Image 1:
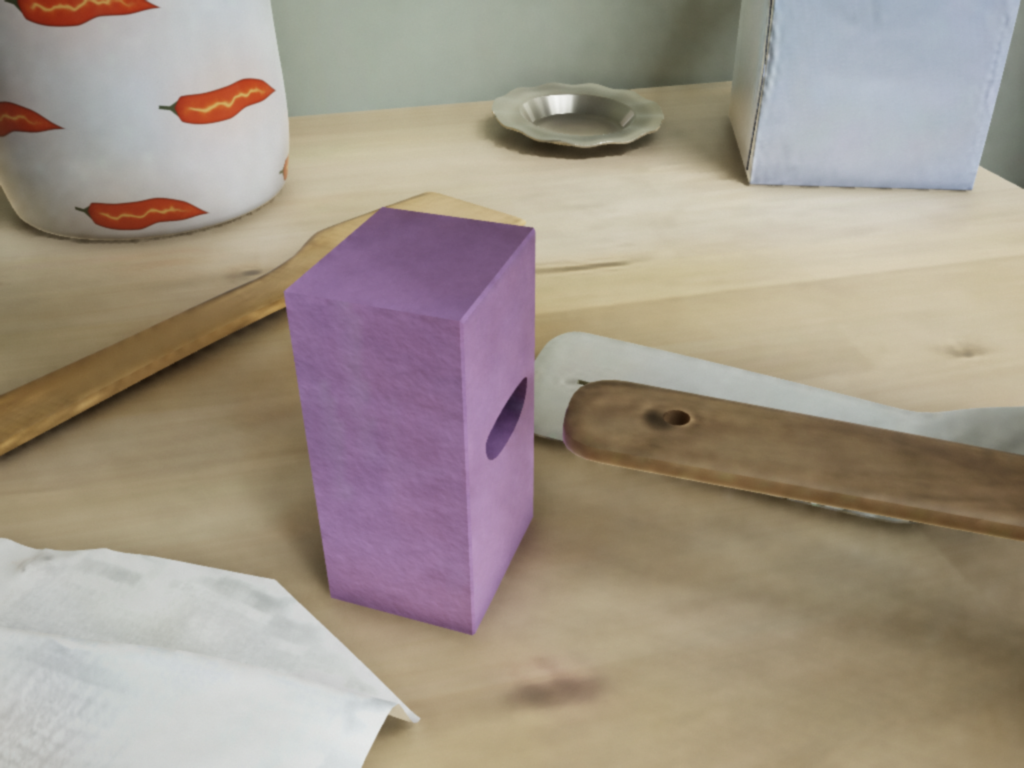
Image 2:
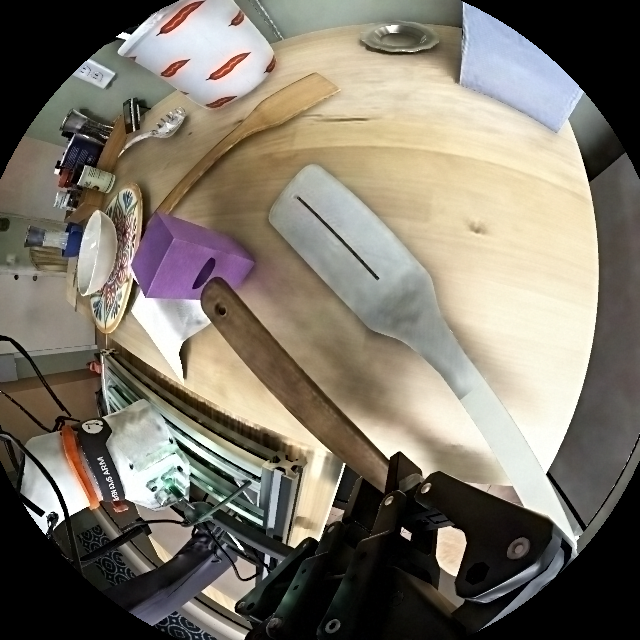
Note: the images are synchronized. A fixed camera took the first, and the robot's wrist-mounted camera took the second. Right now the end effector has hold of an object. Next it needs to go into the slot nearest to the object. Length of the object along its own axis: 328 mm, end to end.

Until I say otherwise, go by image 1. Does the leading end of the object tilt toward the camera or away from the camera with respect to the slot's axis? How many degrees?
1° toward
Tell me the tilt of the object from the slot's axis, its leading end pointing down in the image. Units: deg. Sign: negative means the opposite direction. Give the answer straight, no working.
0
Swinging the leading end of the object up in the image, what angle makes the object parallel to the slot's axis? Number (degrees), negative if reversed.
0
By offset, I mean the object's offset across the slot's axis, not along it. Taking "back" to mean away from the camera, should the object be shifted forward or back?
back
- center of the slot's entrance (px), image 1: (507, 421)
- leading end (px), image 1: (569, 416)
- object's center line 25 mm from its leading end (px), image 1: (677, 437)
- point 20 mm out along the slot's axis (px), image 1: (588, 437)
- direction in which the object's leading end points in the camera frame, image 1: [-0.95, -0.17, 0.27]
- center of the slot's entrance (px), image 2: (204, 274)
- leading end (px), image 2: (209, 287)
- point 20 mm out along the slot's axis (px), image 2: (218, 291)
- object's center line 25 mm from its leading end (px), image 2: (228, 311)
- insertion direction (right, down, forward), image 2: [-0.69, -0.69, 0.23]
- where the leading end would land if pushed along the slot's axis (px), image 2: (199, 274)
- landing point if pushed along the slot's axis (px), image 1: (506, 404)
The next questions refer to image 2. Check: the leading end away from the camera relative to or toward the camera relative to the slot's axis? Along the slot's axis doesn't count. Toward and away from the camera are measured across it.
toward
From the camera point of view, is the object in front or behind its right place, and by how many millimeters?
In front, 4.2 mm
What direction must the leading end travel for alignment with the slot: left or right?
right
